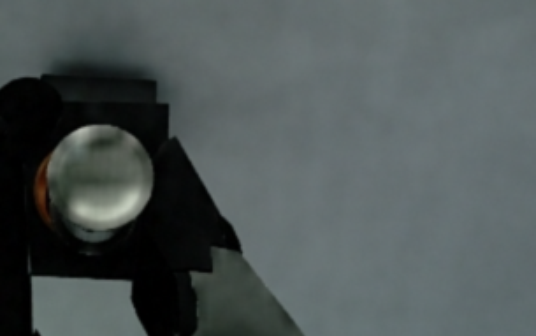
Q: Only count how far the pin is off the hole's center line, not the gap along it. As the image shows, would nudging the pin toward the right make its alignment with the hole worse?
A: Yes
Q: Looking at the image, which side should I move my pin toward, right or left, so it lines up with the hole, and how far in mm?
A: Left, 2 mm
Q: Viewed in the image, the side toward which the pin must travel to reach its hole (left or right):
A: Left
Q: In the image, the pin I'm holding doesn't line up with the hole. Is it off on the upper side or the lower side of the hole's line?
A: lower
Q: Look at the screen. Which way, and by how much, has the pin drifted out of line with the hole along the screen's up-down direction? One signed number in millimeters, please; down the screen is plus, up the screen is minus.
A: +5 mm
